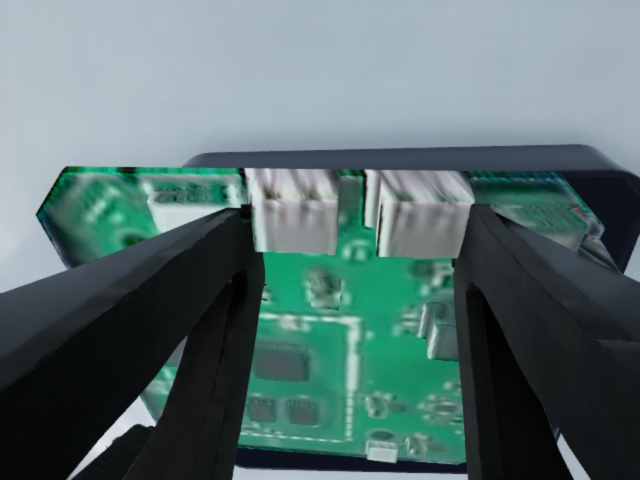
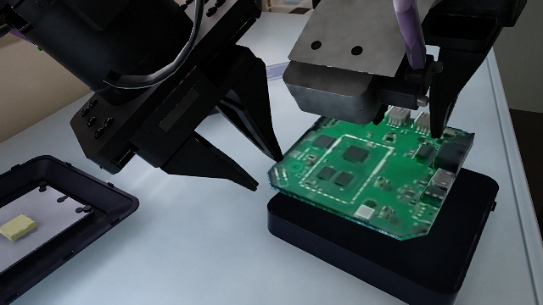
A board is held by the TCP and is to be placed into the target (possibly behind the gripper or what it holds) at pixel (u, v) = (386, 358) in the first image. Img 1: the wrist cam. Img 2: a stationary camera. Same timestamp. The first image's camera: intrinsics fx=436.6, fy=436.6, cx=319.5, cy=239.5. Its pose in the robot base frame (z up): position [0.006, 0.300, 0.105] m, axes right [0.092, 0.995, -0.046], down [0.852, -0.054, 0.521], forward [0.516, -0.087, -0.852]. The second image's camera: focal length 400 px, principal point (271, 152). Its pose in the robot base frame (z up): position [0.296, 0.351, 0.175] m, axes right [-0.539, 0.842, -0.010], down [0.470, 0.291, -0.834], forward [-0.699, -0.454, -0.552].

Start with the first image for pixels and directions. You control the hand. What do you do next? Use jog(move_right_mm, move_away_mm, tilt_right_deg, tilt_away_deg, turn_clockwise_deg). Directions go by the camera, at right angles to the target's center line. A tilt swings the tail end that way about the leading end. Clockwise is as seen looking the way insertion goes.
jog(18.6, 13.7, 3, -9, 0)
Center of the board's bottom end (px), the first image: (314, 353)
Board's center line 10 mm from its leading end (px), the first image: (309, 390)
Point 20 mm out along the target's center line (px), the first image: (392, 421)
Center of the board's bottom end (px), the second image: (368, 158)
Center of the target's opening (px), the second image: (386, 193)
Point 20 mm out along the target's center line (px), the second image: (391, 167)
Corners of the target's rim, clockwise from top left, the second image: (262, 208), (346, 131), (499, 180), (452, 299)
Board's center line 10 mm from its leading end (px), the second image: (368, 146)
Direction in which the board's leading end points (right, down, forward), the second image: [0.14, 0.77, 0.62]
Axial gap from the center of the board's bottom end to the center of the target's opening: 11.1 mm
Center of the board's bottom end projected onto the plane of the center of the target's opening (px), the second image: (366, 172)
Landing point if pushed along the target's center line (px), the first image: (316, 322)

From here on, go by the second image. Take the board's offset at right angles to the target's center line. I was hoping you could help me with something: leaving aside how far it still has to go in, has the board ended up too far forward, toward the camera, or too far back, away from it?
back

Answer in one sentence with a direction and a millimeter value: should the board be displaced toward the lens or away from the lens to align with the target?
It should be displaced 18.5 mm toward the lens.
